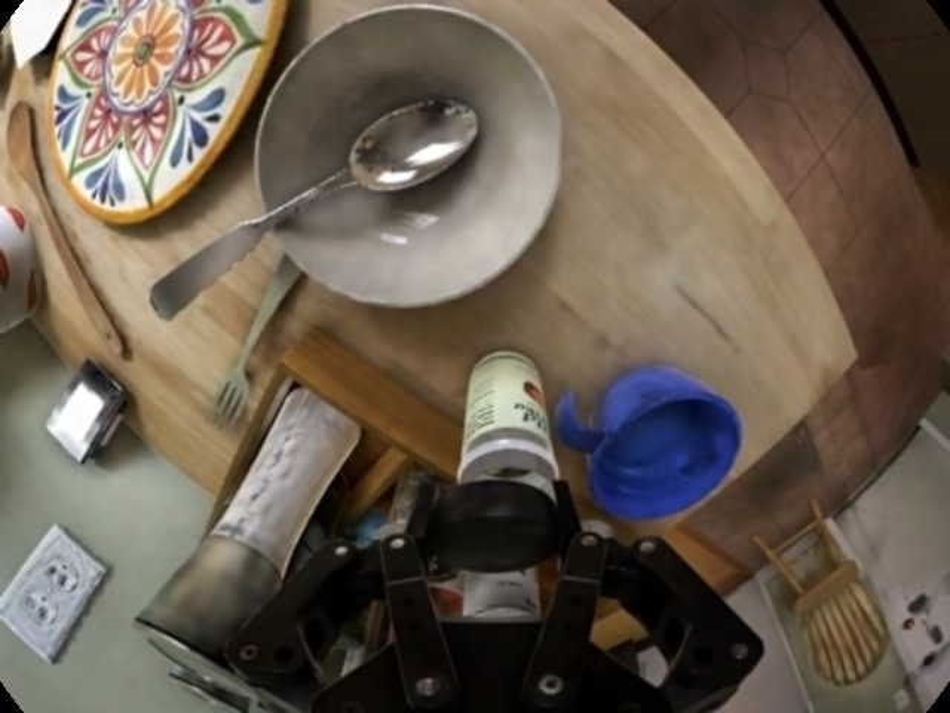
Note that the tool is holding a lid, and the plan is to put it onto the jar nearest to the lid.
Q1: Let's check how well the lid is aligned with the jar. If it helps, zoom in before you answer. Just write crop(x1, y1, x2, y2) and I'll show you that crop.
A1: crop(330, 380, 600, 650)
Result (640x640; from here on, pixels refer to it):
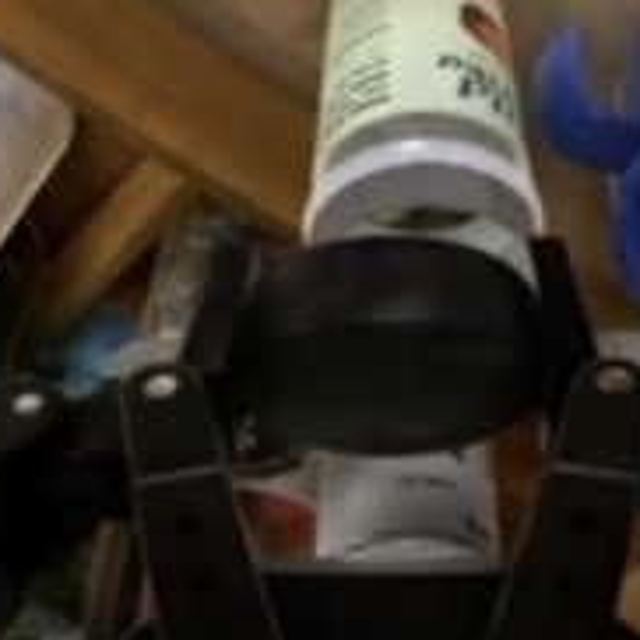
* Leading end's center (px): (389, 321)
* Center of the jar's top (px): (425, 289)
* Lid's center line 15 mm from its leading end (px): (389, 397)
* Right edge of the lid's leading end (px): (538, 315)
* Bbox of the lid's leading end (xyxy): [241, 233, 536, 388]
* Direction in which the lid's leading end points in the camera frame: [0.03, -0.58, 0.81]
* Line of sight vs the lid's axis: 59°
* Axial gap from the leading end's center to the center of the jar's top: 13.5 mm
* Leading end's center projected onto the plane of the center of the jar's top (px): (389, 265)

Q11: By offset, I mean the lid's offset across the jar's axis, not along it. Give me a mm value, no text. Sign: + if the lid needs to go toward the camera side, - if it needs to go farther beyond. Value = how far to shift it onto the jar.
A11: -6.5

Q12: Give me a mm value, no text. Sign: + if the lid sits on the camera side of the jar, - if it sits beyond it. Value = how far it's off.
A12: 6.5

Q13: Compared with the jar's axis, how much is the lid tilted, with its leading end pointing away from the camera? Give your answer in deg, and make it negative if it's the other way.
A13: -9
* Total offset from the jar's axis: 9.2 mm
